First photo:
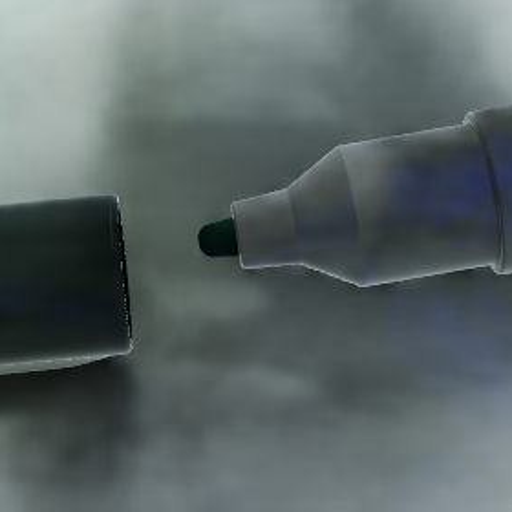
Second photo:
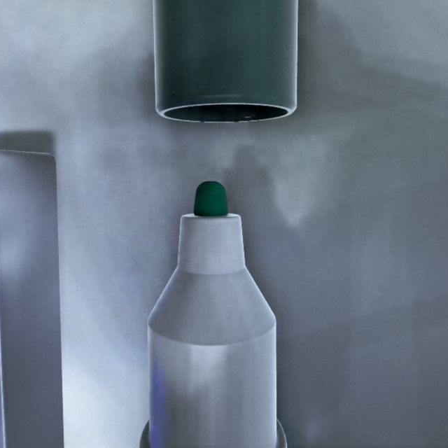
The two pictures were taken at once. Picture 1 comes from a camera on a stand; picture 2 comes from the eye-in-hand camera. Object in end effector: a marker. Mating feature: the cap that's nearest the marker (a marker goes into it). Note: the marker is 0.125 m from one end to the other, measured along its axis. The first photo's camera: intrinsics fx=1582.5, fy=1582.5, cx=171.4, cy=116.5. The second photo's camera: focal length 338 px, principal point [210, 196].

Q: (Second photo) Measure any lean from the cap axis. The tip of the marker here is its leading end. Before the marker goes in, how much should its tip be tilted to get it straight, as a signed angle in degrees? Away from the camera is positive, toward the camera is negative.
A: -4.2°

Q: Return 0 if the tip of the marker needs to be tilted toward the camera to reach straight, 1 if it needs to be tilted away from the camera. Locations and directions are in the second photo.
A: 0

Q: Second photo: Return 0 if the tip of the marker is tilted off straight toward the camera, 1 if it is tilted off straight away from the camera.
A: 1

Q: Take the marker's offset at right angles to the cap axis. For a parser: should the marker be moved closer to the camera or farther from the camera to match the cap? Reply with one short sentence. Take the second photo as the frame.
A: It should be moved farther from the camera.

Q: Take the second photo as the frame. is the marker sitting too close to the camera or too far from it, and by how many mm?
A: too close to the camera, 3.0 mm

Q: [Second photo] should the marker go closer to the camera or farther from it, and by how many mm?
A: farther from the camera, 3.0 mm

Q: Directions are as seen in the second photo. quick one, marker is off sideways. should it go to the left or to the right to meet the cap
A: to the right
